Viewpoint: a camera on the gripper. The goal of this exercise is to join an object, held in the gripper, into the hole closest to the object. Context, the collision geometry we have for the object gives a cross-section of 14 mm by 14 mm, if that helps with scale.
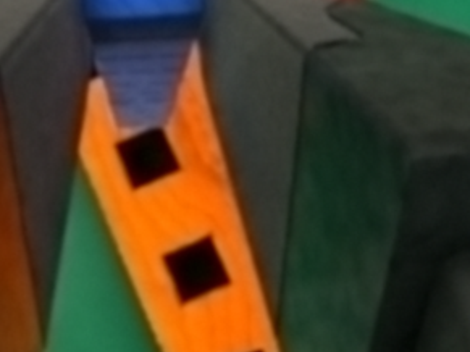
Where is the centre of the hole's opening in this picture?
(147, 156)

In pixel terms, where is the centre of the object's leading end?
(140, 101)

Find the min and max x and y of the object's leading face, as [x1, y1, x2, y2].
[112, 74, 169, 129]

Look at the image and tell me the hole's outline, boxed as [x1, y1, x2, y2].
[111, 119, 183, 192]

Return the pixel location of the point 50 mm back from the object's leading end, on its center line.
(140, 73)

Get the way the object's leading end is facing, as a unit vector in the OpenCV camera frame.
[-0.01, 0.26, 0.96]

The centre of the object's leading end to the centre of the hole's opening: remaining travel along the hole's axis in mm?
Hard to tell when looking along the axis: roughly 29 to 58 mm. A look from the side would help.

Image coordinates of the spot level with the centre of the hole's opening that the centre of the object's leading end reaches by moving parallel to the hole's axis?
(160, 124)

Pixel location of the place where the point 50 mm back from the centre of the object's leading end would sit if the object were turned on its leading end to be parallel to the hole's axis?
(98, 53)

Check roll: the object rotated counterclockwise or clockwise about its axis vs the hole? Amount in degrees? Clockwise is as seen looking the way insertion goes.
Clockwise, 21 deg

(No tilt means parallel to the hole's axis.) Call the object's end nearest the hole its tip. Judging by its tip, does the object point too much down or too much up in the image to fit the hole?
up

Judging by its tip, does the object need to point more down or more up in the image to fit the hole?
down

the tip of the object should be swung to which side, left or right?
right

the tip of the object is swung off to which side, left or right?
left

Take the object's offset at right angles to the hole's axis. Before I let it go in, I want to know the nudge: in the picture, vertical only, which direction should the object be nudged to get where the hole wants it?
Down

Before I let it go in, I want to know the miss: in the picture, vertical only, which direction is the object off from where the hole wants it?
Up
